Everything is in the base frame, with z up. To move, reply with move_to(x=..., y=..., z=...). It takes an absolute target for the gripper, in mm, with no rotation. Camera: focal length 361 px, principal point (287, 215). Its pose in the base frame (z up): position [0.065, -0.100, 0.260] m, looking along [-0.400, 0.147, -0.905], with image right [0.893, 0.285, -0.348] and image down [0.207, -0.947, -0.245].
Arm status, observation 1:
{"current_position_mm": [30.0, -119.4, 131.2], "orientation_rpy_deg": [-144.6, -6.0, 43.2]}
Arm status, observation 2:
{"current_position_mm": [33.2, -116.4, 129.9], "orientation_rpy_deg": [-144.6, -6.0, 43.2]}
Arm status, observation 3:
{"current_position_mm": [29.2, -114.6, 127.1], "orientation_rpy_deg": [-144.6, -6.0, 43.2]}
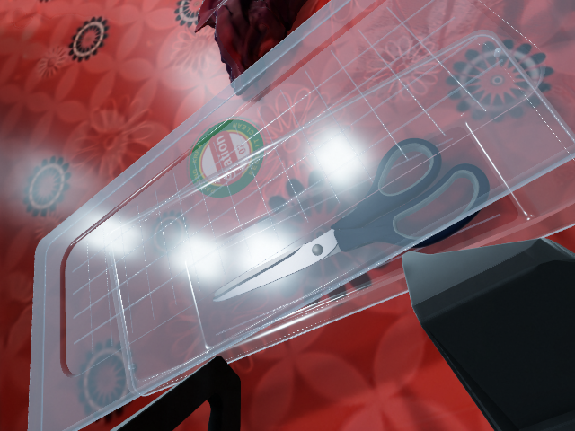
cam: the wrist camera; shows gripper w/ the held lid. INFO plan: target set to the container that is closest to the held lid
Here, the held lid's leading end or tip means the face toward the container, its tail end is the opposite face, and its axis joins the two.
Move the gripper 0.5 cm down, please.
move_to(x=29.2, y=-114.6, z=122.1)
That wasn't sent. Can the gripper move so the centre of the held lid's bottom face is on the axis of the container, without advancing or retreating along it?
move_to(x=39.8, y=-109.6, z=127.1)
